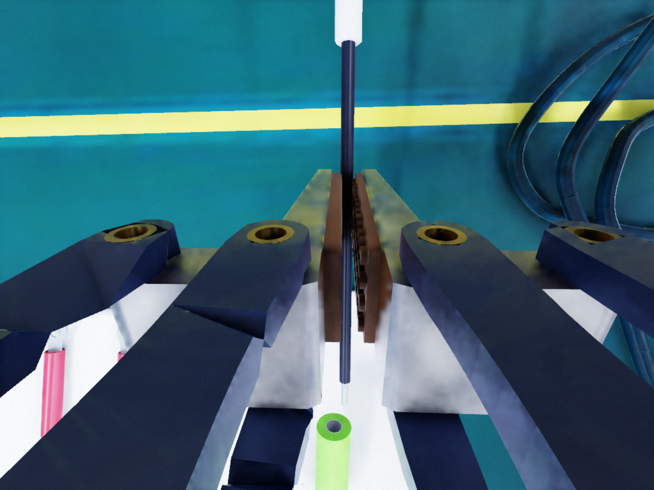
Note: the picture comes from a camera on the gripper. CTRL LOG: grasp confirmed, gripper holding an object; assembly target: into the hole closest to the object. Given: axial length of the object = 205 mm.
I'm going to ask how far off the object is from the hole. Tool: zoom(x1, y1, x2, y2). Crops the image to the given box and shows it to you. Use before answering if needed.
zoom(270, 350, 400, 480)
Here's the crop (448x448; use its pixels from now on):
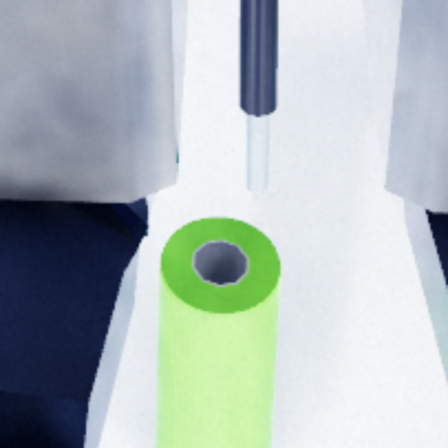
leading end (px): [257, 186]
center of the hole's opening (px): [220, 262]
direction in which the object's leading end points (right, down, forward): [0.00, 0.98, 0.22]
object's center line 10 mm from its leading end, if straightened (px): [261, 104]
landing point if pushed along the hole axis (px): [252, 279]

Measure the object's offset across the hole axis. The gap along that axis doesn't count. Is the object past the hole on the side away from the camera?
No

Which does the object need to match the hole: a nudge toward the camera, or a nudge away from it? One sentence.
It needs a nudge away from the camera.
